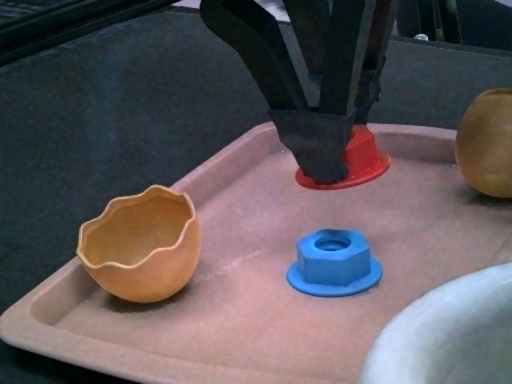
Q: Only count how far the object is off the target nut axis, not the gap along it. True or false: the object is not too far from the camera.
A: False
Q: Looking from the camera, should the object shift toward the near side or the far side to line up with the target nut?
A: Near side
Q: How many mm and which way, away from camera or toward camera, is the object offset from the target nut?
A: 12.2 mm away from the camera.
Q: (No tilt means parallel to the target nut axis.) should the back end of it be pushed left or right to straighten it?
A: right
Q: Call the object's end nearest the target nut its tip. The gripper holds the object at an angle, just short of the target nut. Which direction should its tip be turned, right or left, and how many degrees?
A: Left, 7.1 degrees
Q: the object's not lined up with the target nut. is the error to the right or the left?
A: to the right
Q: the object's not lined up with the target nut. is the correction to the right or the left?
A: to the left
